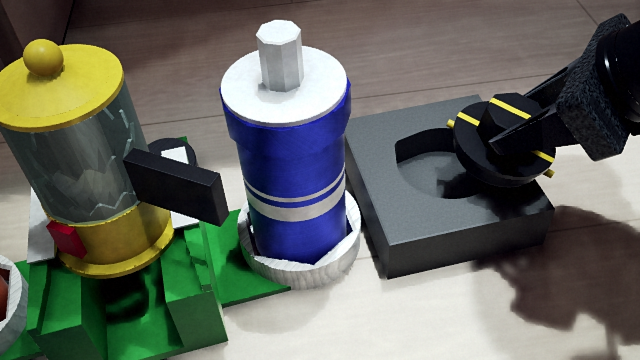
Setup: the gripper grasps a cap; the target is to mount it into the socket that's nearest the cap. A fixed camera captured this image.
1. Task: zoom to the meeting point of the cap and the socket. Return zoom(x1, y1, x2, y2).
zoom(290, 0, 640, 350)
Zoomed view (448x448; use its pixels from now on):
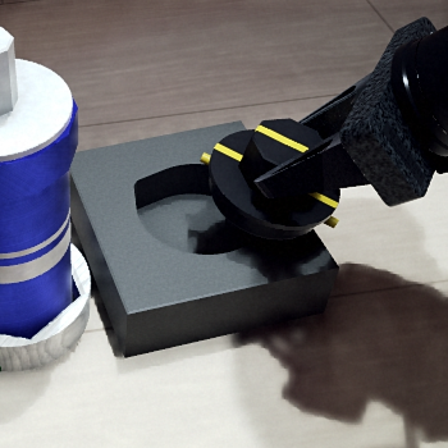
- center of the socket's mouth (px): [201, 206]
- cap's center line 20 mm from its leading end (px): [275, 175]
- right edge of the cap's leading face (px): [318, 213]
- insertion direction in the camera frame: [0.05, 0.69, 0.72]
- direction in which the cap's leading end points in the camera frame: [-0.12, 0.63, 0.77]
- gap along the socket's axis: 12 mm
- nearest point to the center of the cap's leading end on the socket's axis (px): [203, 192]
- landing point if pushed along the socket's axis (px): [260, 211]

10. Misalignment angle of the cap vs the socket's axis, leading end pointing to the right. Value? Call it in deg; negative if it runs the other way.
-10

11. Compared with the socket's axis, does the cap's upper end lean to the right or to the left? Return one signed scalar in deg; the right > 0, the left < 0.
10

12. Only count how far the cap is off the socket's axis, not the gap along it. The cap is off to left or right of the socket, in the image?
Right

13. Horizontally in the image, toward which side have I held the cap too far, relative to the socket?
The right.
